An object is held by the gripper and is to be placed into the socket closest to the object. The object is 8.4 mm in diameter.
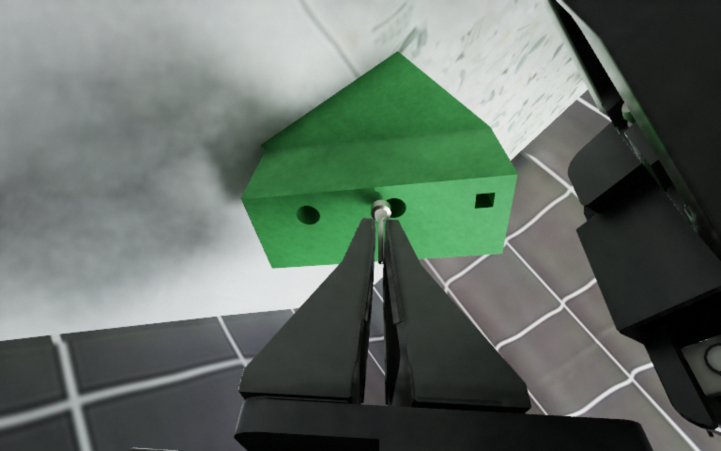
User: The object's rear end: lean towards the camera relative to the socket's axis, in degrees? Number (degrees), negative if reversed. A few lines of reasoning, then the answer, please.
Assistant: Leading end at (380, 207)
30 mm back along its center line: (380, 255)
If it were straight, that would be at (381, 258)
The difference has a component of 2.9 px closer to the camera
At about 1.95 px/mm, that's 2.9 / 1.95 = 1.5 mm
Its rear end leans asin(1.5 / 30) = 3° that way, so its leading end points farther from the camera
Answer: 3

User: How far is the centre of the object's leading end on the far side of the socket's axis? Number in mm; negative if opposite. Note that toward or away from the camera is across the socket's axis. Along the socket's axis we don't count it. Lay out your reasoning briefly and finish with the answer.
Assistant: Leading end at (380, 207), socket at (393, 208)
Gap along the axis ≈ 5.4 mm
Pushed straight in, it lands at (380, 200)
Its miss has a component of 8.3 px closer to the camera
Scale that way ≈ 1.8 px/mm
Offset = 8.3 / 1.8 = 4.6 mm
Answer: -4.6

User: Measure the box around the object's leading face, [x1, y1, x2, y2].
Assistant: [371, 199, 390, 215]

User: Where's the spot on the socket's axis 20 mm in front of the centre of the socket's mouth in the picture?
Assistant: (395, 238)

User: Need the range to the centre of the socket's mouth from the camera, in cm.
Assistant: 15.2 cm

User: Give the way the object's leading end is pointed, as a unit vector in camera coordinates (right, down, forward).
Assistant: [0.05, -0.61, 0.79]

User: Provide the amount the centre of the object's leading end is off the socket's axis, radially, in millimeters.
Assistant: 7.2 mm
